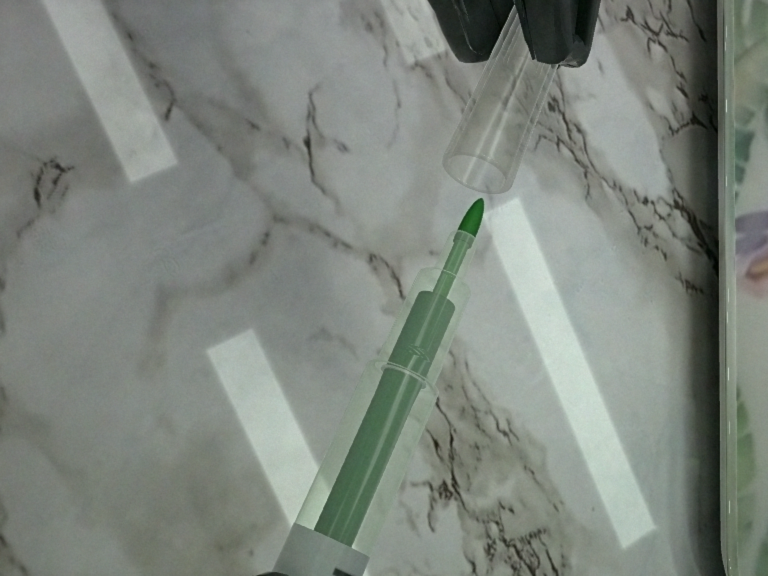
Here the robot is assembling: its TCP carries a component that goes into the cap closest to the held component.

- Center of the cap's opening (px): [476, 173]
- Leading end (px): [482, 198]
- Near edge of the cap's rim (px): [481, 159]
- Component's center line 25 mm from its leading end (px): [409, 362]
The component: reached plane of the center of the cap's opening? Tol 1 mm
No
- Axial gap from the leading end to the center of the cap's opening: 4.4 mm
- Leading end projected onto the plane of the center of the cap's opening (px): [493, 171]
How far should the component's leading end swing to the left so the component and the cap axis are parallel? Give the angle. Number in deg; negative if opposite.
0.9
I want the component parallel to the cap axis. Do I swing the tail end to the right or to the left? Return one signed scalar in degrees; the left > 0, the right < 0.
-0.9
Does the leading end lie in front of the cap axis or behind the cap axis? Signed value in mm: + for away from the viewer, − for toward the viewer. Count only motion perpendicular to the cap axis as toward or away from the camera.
-2.4
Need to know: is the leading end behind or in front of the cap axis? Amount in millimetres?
2.4 mm in front
